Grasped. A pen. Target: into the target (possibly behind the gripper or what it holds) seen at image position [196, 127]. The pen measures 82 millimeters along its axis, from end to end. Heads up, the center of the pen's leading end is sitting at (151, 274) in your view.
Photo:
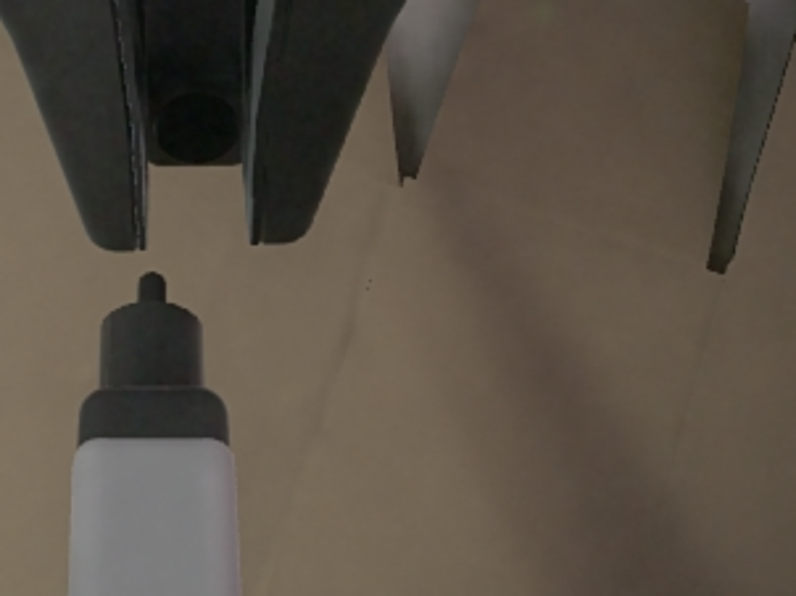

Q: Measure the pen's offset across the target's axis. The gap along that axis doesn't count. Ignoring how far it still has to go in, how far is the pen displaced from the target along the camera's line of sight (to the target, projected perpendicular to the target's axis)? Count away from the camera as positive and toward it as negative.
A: -3.7 mm
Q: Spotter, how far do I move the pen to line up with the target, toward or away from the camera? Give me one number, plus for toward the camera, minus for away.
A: -3.7 mm
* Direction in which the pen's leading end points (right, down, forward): [-0.01, -0.77, 0.64]
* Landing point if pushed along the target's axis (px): (151, 105)
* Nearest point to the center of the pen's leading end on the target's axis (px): (200, 294)
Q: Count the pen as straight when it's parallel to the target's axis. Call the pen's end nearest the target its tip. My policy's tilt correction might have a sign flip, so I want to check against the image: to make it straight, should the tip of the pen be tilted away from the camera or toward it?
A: The tip should be tilted toward the camera.
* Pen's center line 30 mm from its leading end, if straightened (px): (151, 580)
